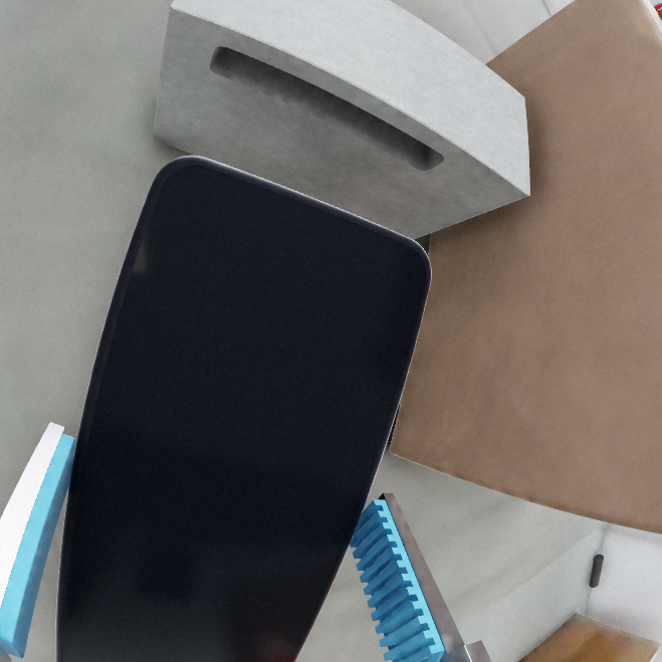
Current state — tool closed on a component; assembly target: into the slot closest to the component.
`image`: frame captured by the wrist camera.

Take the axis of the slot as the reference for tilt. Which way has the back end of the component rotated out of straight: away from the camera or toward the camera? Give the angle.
Away from the camera, 7°
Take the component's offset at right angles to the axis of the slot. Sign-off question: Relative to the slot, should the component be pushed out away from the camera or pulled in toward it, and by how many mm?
Out away from the camera, 4.6 mm
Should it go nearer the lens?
No
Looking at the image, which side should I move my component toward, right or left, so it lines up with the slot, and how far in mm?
Left, 0.7 mm
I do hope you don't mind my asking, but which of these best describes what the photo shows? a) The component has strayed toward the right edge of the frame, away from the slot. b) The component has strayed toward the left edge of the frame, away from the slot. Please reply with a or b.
a
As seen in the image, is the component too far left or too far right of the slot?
Too far right
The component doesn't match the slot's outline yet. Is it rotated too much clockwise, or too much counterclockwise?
It's rotated too much counterclockwise.
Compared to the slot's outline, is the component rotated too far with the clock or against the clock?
against
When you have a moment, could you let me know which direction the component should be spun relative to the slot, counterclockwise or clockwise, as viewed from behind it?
Clockwise
